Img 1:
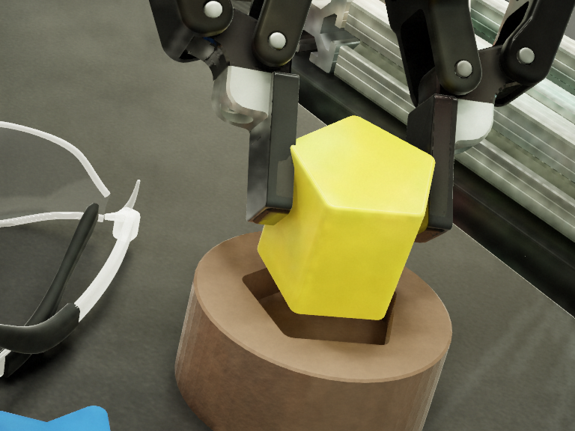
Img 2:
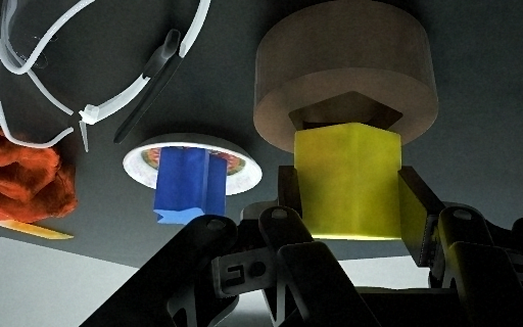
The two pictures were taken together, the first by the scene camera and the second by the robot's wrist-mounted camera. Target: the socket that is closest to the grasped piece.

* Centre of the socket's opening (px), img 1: (324, 299)
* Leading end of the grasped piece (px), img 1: (329, 271)
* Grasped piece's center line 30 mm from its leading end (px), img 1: (357, 192)
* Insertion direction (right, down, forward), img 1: [-0.21, 0.85, 0.49]
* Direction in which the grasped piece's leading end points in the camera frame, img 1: [-0.23, 0.72, 0.65]
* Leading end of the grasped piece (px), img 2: (344, 137)
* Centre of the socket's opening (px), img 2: (342, 122)
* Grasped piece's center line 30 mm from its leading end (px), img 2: (345, 212)
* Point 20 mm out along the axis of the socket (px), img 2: (345, 167)
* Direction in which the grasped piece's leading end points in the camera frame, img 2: [0.04, -0.98, 0.20]
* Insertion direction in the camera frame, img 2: [0.03, -0.92, 0.40]
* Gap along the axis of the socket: 7.8 mm
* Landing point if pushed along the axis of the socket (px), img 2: (344, 120)
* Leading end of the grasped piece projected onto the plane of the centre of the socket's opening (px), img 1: (323, 294)
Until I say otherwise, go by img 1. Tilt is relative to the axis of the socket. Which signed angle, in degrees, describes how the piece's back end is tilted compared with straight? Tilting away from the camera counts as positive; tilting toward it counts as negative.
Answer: -12°
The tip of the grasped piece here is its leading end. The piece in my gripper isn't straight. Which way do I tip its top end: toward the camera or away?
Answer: Away from the camera.
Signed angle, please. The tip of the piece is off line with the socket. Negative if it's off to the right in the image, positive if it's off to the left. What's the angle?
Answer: 3°
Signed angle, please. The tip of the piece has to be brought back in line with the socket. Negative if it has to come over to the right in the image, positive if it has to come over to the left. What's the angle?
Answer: -3°
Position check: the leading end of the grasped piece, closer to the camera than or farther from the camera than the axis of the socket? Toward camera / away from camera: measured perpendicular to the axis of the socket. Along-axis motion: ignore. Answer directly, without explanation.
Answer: Farther
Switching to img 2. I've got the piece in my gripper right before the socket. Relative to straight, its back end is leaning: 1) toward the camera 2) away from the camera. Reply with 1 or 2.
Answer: 2
